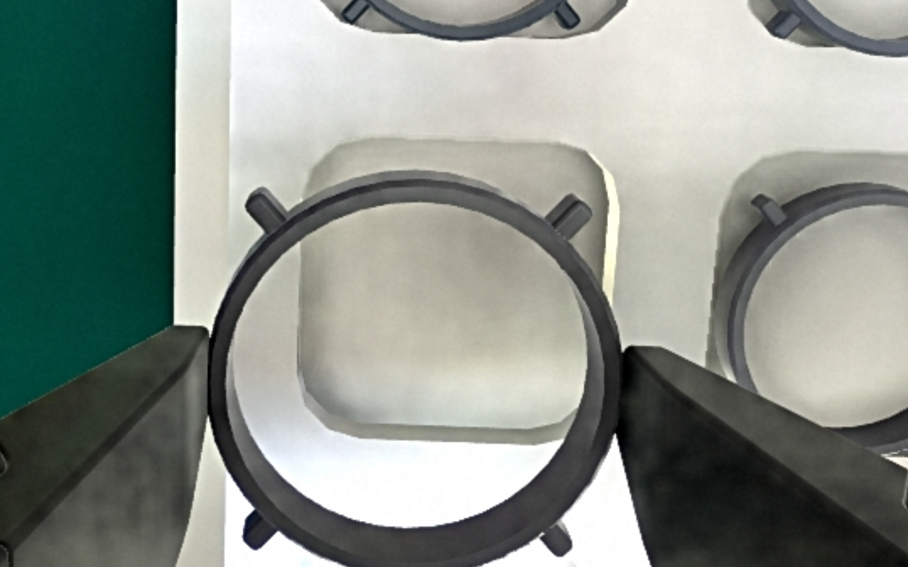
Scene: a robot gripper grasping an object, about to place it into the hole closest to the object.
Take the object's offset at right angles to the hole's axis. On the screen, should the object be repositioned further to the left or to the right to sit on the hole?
It should be repositioned further to the right.

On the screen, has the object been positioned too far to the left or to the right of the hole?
It has been positioned too far to the left.

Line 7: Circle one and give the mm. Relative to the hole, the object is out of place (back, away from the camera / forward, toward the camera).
Forward, toward the camera, 9.3 mm

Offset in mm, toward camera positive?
9.3 mm
